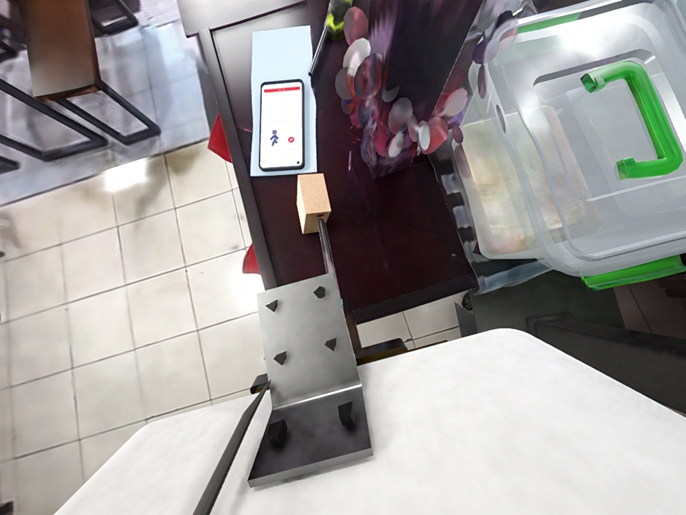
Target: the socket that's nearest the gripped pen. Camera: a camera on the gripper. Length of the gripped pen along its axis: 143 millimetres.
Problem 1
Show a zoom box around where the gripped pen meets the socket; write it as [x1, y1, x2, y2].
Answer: [270, 180, 370, 280]
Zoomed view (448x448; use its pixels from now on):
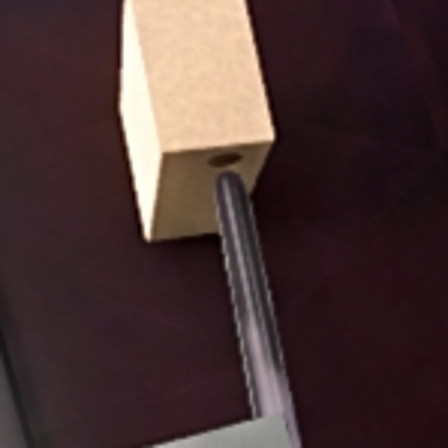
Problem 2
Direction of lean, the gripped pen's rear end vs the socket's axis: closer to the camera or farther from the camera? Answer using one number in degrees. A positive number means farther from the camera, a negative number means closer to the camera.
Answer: -25
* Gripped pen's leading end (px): (228, 179)
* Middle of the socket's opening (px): (224, 160)
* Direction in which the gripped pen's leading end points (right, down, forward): [-0.20, -0.82, 0.54]
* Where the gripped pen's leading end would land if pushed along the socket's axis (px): (224, 159)
